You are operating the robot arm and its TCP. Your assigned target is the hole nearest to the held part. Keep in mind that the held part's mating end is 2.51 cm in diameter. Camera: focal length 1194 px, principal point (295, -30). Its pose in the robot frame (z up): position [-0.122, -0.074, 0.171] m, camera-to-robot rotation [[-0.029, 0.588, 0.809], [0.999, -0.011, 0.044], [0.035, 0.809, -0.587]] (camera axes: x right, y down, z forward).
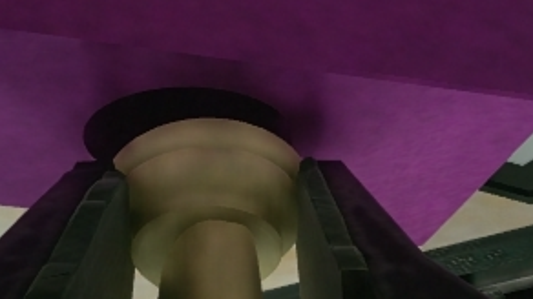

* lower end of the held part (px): (207, 181)
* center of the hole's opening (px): (188, 139)
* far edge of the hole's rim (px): (188, 186)
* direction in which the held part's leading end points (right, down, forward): [-0.05, -0.66, 0.75]
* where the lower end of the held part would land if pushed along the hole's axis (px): (207, 145)
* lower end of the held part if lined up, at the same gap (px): (187, 175)
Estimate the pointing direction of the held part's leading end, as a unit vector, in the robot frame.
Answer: [0.22, -0.01, -0.98]
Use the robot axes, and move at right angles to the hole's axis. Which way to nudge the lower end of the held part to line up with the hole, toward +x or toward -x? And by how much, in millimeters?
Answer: 2 mm -x
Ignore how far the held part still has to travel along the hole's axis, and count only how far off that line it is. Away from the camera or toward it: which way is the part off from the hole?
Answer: away
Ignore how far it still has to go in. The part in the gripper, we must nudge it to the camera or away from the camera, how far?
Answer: To the camera, 2 mm.
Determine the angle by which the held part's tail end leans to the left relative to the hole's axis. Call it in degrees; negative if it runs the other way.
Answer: 0
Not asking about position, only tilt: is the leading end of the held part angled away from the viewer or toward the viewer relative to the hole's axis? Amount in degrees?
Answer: 12° away
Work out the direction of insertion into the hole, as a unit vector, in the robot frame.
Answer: [0.00, 0.00, -1.00]
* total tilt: 12°
